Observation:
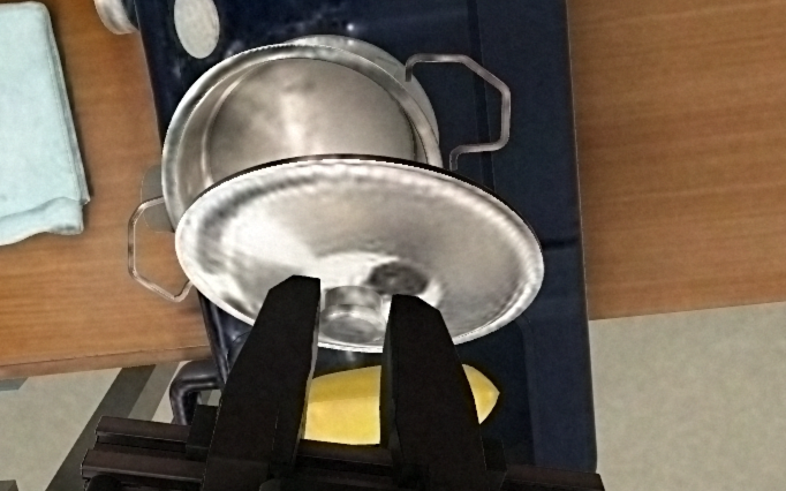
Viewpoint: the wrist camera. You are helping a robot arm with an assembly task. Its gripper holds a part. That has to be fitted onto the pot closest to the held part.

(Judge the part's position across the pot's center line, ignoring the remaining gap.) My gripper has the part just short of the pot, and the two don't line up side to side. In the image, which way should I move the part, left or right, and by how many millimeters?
Left, 21.3 mm

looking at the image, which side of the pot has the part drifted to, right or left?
right

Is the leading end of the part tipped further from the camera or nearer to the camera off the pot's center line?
Nearer

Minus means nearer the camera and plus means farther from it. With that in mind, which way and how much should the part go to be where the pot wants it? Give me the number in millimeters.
-4.8 mm

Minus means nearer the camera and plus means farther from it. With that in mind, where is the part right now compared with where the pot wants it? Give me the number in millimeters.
+4.8 mm

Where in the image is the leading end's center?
(356, 268)

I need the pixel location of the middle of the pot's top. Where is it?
(298, 186)

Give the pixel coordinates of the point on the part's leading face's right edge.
(536, 294)

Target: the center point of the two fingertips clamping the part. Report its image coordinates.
(352, 309)

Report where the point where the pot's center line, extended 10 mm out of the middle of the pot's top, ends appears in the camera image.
(294, 198)

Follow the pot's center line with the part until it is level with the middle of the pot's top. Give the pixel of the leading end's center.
(360, 213)
